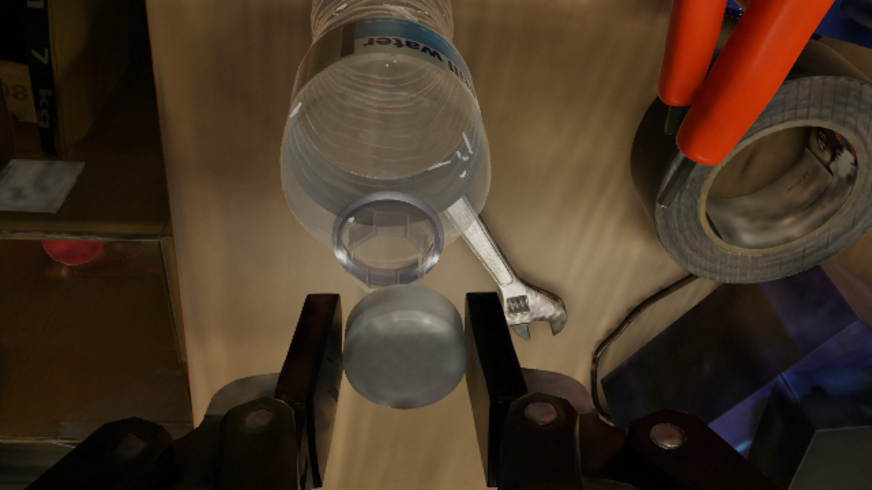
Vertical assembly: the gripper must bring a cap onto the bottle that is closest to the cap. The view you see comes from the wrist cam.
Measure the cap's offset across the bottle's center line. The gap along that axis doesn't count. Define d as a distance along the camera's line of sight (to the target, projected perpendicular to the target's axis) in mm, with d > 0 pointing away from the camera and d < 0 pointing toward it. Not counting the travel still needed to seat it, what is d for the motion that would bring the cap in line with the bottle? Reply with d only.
1.8

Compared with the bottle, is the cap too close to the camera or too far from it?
Too close

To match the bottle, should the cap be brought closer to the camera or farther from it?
Farther

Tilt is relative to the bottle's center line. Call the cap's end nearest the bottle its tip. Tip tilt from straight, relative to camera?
6.8° away from the camera.

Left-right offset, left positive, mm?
-4.1 mm

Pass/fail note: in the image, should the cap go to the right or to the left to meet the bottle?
To the left

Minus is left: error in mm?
4.1 mm
